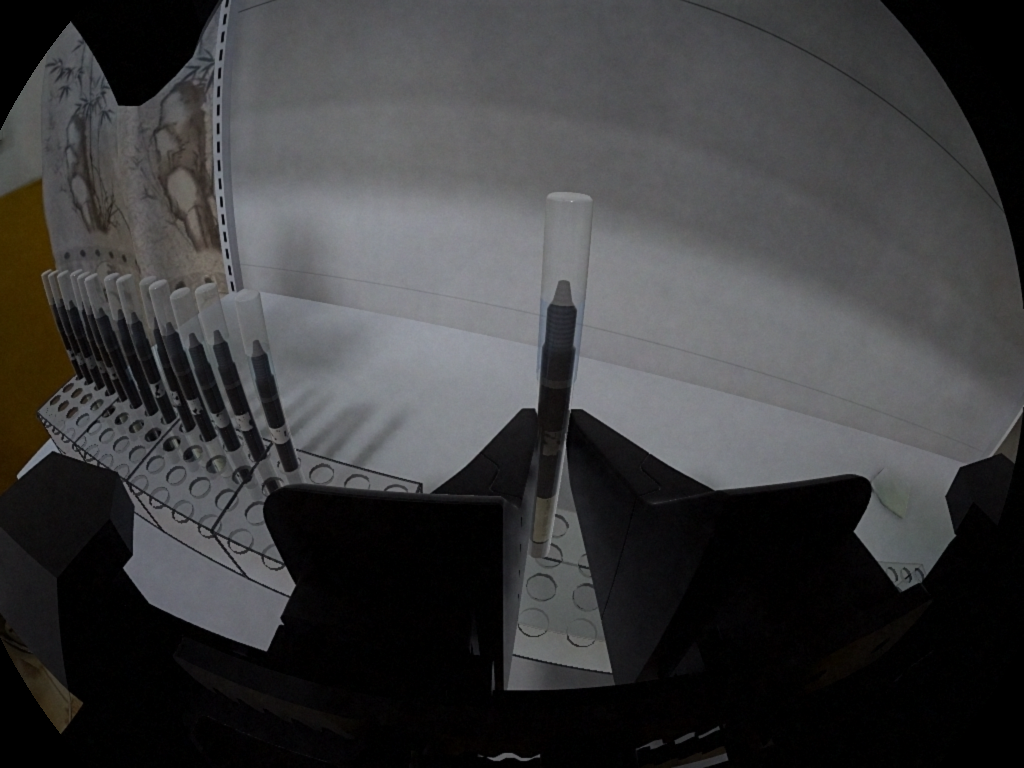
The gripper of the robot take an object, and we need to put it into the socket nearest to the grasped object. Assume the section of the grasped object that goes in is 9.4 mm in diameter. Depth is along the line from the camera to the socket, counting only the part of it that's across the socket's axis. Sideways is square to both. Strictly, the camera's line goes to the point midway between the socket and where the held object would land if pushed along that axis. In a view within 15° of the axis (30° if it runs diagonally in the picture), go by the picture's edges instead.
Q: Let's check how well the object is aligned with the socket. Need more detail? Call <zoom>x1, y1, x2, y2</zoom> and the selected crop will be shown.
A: <zoom>490, 490, 590, 590</zoom>
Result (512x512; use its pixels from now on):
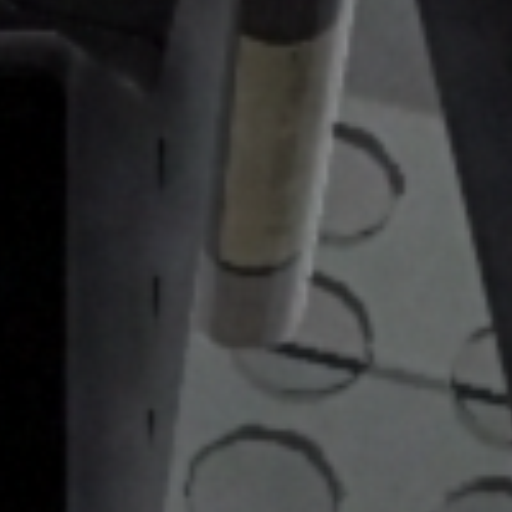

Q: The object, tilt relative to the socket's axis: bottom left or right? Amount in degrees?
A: right, 6°

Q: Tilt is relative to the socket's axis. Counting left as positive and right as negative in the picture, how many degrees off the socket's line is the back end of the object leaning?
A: 6°

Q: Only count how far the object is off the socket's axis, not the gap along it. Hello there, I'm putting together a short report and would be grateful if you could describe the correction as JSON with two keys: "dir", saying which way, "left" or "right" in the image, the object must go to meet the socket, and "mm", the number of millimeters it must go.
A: {"dir": "right", "mm": 5.1}

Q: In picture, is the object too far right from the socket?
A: No
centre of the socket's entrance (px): (301, 329)
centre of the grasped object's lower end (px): (243, 305)
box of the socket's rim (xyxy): [231, 269, 371, 391]
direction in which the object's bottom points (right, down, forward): [-0.01, 0.81, 0.59]
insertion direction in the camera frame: [-0.13, 0.80, 0.59]
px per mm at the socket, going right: 12.3
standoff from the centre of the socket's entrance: 1.9 mm
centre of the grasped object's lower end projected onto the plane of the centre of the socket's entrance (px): (239, 316)
